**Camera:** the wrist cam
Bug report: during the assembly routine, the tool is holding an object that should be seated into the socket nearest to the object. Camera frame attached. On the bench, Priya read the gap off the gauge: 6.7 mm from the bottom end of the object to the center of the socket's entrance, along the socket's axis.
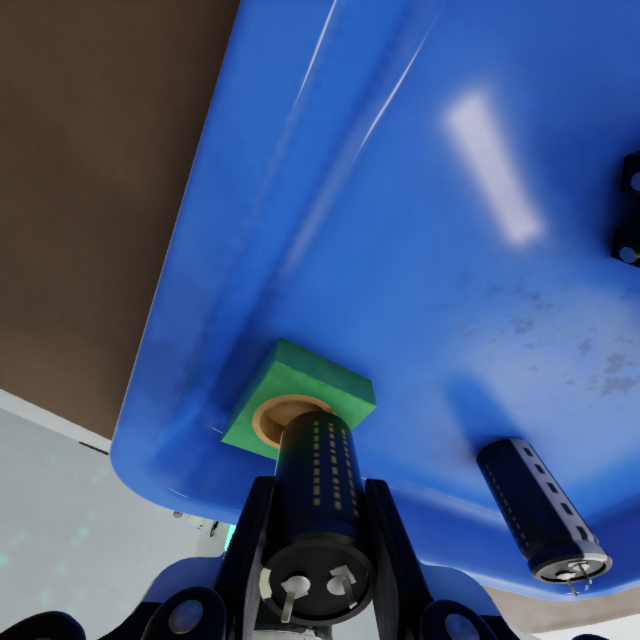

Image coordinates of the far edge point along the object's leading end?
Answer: [315, 472]

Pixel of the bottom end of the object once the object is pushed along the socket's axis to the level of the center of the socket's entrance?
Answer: [317, 428]

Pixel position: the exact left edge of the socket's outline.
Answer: [259, 424]

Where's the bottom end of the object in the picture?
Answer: [317, 441]

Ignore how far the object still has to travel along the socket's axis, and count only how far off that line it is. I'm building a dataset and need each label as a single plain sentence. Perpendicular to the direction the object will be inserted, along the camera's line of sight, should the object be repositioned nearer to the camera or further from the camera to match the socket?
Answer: It should be repositioned nearer to the camera.

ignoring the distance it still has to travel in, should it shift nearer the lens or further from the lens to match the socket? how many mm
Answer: nearer the lens, 1.5 mm

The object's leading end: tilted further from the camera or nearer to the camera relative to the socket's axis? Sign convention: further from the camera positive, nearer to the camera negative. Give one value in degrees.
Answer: 17.3

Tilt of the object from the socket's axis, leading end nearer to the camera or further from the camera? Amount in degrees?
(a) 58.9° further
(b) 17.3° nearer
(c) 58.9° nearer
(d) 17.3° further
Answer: d

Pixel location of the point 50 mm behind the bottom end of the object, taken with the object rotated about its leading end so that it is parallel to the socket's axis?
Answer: [316, 607]

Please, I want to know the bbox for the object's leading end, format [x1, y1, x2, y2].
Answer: [280, 409, 352, 472]

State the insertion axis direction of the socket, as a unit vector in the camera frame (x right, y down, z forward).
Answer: [-0.01, -0.52, 0.85]

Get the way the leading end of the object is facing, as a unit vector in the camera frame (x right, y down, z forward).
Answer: [-0.02, -0.24, 0.97]

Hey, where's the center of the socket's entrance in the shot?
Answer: [295, 425]

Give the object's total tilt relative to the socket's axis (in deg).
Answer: 17.3°
